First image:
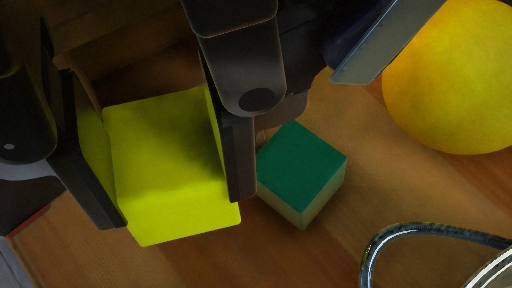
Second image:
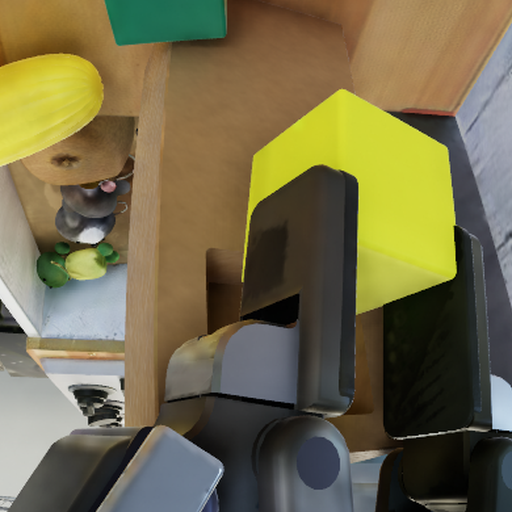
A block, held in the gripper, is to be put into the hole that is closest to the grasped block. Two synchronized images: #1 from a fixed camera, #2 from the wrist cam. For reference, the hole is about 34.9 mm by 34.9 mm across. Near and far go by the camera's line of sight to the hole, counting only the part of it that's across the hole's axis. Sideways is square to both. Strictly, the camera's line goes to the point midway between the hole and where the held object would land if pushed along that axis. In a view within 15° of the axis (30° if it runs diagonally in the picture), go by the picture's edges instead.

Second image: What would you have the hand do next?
Swing the block's tail end 12.6° toward the top of the picture and 4.8° nearer to the camera, pivoting on its leading end. Turn it 5.4° anticlockwise, as seen from its tail end. Shift the block 12.6 mm toward the bottom of the picture and 14.7 mm nearer to the camera. Then guide it straight in.
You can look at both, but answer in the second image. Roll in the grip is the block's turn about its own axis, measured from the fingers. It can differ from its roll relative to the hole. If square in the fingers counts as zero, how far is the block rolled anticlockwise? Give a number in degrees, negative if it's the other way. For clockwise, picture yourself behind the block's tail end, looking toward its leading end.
+1.3
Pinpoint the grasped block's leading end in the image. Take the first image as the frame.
[167, 125]
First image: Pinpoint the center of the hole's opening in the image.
[146, 68]
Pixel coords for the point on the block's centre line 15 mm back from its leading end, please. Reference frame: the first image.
[174, 169]
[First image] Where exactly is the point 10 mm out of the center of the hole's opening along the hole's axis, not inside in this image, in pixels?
[159, 97]
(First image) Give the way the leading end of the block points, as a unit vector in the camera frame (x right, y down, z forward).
[-0.23, -0.83, 0.51]
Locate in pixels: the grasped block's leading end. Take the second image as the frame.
[304, 236]
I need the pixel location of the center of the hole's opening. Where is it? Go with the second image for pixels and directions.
[290, 333]
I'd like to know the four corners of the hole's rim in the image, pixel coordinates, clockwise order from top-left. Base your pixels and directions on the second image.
[205, 247], [353, 263], [374, 413], [211, 416]
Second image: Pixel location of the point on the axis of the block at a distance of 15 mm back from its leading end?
[351, 211]
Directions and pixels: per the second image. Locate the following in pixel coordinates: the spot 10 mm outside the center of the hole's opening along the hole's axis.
[310, 316]
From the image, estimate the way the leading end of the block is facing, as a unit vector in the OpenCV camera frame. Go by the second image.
[-0.64, 0.38, 0.67]
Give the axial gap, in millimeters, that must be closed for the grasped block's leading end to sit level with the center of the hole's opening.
6.6 mm
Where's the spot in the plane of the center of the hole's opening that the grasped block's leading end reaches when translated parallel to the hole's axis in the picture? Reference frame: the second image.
[291, 250]
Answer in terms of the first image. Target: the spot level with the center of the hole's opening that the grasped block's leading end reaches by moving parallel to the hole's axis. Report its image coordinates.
[159, 107]
